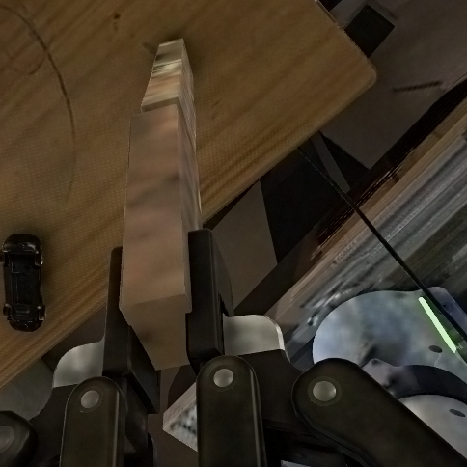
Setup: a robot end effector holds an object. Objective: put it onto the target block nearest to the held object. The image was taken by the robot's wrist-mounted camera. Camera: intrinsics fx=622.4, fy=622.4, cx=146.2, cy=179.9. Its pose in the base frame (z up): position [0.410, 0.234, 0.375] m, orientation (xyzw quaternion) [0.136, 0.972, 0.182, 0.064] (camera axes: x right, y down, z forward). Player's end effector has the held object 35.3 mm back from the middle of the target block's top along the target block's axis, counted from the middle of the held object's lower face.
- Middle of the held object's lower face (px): [164, 140]
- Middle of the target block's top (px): [168, 132]
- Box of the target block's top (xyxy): [139, 96, 196, 168]
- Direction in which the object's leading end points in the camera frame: [0.01, -0.63, 0.78]
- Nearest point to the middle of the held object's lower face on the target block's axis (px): [163, 165]
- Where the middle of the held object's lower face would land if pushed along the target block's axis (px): [169, 111]
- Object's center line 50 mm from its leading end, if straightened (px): [155, 204]
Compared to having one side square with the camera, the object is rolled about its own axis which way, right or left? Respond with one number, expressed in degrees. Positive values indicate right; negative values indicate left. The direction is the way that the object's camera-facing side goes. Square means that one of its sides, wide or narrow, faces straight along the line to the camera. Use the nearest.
-16
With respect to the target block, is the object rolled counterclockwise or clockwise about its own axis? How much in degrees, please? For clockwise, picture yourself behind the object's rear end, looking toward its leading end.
Counterclockwise, 1 degree
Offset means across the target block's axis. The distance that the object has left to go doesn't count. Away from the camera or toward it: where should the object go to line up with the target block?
Away from it
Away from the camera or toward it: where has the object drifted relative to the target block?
Toward it
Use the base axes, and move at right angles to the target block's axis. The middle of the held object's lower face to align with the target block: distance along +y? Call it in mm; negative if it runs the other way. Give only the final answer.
+8
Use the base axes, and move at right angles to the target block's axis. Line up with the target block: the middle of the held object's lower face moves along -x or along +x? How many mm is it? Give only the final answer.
+x, 3 mm
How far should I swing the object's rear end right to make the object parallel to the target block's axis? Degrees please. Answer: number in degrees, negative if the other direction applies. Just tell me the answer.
-6
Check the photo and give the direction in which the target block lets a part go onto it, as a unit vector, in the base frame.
[0.00, 0.00, -1.00]
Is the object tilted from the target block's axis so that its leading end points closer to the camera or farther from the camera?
Closer
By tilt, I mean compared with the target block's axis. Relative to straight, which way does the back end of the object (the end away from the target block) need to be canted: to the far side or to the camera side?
Camera side
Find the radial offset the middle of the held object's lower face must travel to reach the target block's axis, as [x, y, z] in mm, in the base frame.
[2.7, 8.0, 0.0]
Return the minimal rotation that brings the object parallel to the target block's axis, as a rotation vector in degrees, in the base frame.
[17, -1, 0]
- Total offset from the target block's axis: 8 mm
